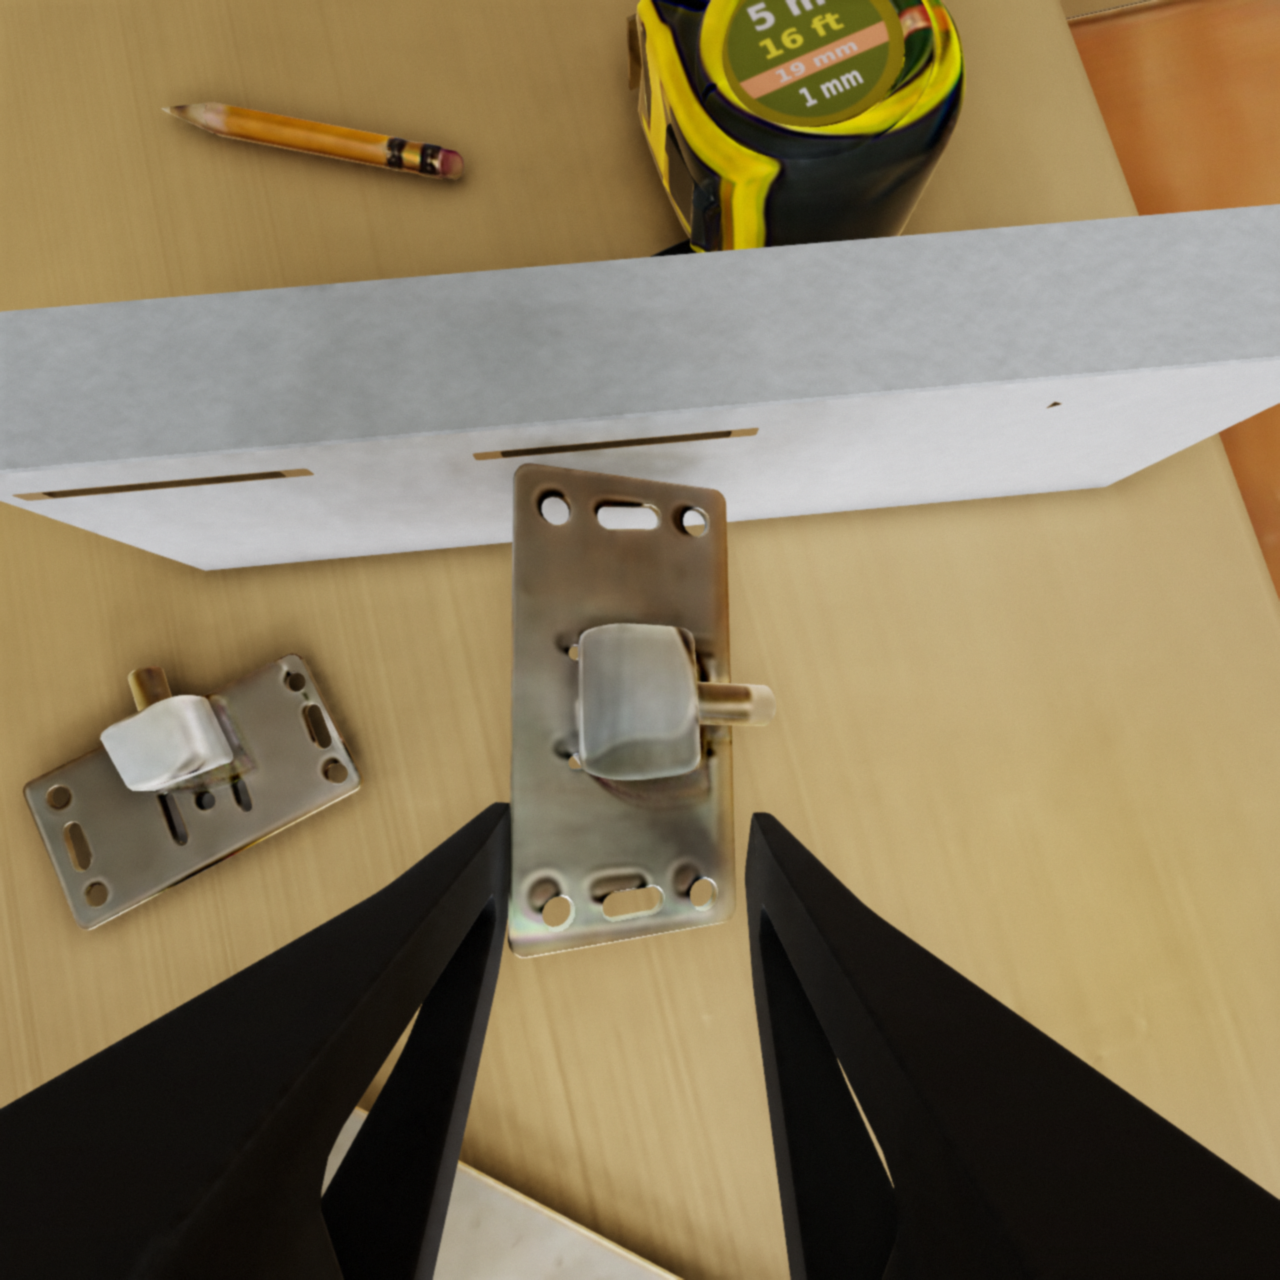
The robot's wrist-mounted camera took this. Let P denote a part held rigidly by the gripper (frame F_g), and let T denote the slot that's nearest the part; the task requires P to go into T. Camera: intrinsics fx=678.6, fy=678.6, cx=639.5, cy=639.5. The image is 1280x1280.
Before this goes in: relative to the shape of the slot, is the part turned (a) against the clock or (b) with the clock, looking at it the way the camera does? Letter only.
b
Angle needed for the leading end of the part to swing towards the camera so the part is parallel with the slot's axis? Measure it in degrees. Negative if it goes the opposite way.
-1
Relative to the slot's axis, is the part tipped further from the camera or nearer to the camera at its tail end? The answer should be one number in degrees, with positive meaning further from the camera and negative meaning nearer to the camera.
1
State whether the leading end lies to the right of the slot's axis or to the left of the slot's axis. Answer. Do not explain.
right
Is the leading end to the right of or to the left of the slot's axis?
right
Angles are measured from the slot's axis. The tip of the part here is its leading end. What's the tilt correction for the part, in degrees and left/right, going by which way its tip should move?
5° left
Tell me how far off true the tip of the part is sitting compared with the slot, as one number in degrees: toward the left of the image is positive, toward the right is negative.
-5°
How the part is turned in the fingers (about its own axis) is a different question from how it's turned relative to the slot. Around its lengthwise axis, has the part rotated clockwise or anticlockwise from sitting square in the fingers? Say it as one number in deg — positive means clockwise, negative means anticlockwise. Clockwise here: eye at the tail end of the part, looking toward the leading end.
23
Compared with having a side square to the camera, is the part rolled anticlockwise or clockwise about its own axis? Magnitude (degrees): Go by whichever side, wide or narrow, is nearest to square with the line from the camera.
clockwise, 22°
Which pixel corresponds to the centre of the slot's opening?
x=616, y=444
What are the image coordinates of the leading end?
x=624, y=475
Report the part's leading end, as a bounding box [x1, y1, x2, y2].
[514, 460, 722, 488]
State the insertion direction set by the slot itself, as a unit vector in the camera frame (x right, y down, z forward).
[-0.10, -0.99, 0.11]
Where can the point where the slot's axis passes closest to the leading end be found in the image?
x=619, y=475
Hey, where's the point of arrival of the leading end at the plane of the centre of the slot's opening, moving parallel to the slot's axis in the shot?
x=621, y=443
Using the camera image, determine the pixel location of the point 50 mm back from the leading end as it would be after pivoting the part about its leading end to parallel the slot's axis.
x=653, y=768
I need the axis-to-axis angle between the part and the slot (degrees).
5°
